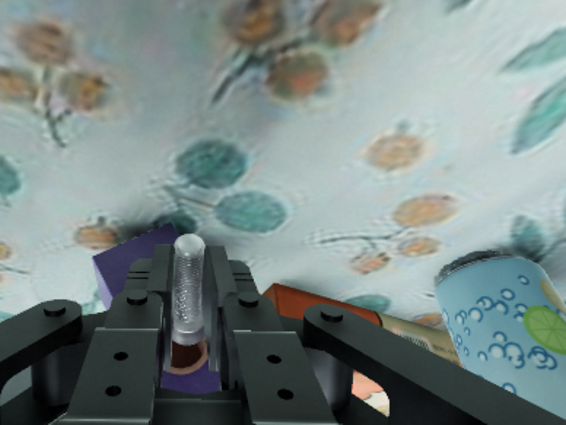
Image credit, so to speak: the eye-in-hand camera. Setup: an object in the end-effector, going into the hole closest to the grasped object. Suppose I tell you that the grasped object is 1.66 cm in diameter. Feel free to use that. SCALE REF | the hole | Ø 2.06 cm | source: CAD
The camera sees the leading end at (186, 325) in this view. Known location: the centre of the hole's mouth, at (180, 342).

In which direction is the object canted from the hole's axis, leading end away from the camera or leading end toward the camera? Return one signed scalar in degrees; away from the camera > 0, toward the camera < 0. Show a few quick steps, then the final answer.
If it were straight, the object would be seen about 25° from end-on
It's seen about 29° from end-on
Its tail end leans 29 - 25 = 4° away from the camera, so its leading end points toward the camera
So: -4

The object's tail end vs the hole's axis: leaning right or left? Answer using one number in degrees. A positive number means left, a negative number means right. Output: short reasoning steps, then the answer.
Leading end at (186, 325)
50 mm back along its center line: (189, 244)
If it were straight, that would be at (191, 254)
The difference has a component of 2.4 px left
At about 3.16 px/mm, that's 2.4 / 3.16 = 0.8 mm
Its tail end leans asin(0.8 / 50) = 1° that way, so its leading end points right
So: +1
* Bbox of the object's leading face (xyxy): [165, 306, 208, 346]
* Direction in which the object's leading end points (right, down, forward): [-0.01, 0.76, 0.65]
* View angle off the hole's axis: 23 degrees
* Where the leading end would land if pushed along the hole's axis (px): (185, 341)
